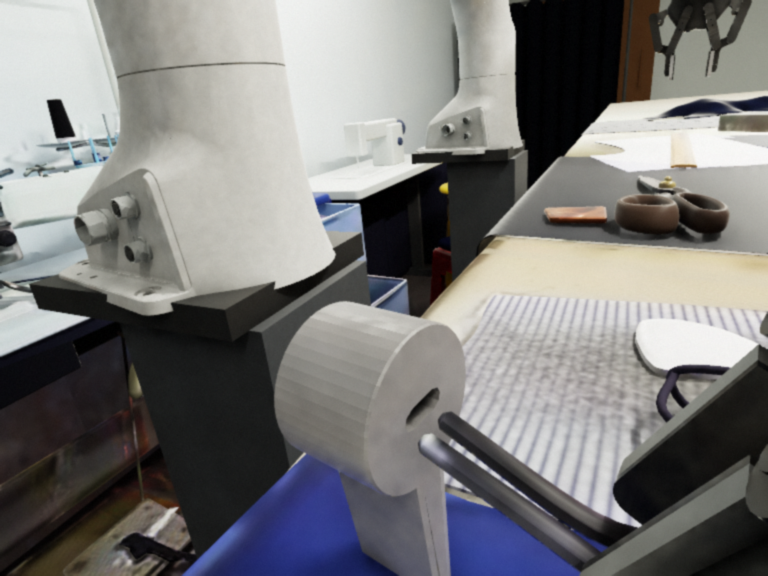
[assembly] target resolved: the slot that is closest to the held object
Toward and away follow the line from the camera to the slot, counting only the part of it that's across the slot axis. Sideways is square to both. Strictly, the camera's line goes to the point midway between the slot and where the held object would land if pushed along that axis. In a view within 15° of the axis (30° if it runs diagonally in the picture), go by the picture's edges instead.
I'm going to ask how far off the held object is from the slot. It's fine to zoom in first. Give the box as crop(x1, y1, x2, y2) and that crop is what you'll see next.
crop(310, 256, 630, 576)
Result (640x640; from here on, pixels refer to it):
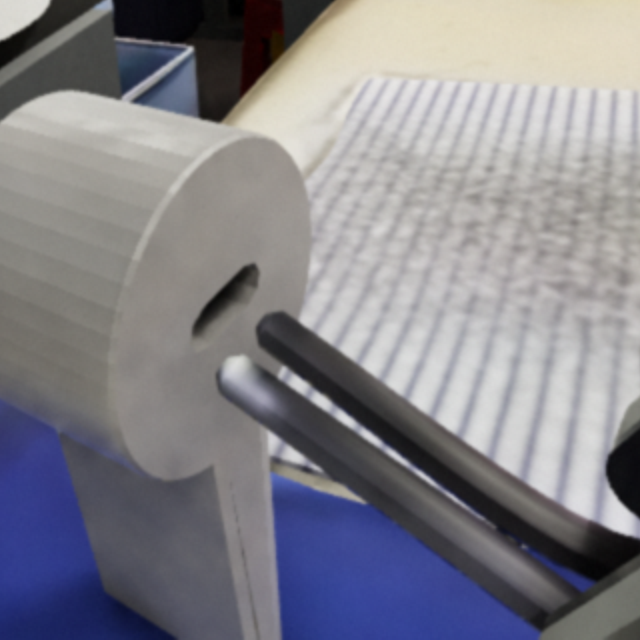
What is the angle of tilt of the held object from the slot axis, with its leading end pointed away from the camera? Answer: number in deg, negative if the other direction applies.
-14
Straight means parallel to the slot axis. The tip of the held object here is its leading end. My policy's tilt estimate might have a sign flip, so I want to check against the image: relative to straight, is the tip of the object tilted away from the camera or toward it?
The tip is tilted toward the camera.
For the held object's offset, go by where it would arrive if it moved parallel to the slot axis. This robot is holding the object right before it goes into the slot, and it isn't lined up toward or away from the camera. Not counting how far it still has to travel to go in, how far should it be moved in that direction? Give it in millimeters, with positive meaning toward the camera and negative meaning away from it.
-3 mm
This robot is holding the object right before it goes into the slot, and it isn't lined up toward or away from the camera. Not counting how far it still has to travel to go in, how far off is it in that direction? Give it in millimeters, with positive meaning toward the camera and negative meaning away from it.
+3 mm
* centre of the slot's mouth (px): (226, 306)
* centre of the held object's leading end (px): (241, 342)
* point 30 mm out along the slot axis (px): (515, 412)
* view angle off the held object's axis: 77 degrees
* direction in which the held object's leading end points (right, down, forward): [-0.76, -0.47, 0.45]
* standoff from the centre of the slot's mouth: 5 mm
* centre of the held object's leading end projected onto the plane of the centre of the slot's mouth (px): (203, 327)
